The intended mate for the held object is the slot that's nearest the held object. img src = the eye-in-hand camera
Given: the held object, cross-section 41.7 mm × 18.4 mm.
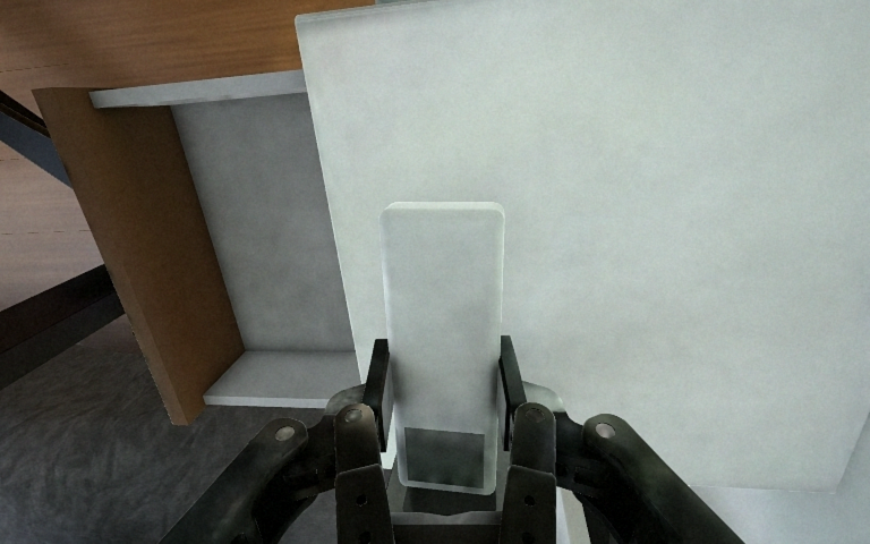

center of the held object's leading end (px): (448,477)
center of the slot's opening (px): (449,498)
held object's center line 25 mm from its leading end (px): (447,432)
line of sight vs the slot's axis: 39 degrees
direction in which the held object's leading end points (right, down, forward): [0.03, 0.93, 0.36]

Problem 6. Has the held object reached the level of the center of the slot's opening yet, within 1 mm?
no
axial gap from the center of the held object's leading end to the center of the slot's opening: 15 mm
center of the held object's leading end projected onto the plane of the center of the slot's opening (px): (451,501)
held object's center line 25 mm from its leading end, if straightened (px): (442,433)

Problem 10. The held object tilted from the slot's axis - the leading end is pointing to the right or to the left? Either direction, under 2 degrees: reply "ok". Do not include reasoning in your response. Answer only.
left

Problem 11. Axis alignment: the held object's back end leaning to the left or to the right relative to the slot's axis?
right

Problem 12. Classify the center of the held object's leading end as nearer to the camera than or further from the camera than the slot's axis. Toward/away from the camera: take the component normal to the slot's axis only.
nearer

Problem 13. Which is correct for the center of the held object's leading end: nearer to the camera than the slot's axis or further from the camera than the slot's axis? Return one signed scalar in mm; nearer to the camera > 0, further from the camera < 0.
2

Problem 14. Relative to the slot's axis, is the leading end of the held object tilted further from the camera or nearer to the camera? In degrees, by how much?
1 degree nearer

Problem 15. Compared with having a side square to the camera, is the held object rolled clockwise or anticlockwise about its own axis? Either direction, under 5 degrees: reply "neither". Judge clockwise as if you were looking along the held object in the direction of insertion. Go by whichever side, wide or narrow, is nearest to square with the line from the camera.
clockwise
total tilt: 5 degrees
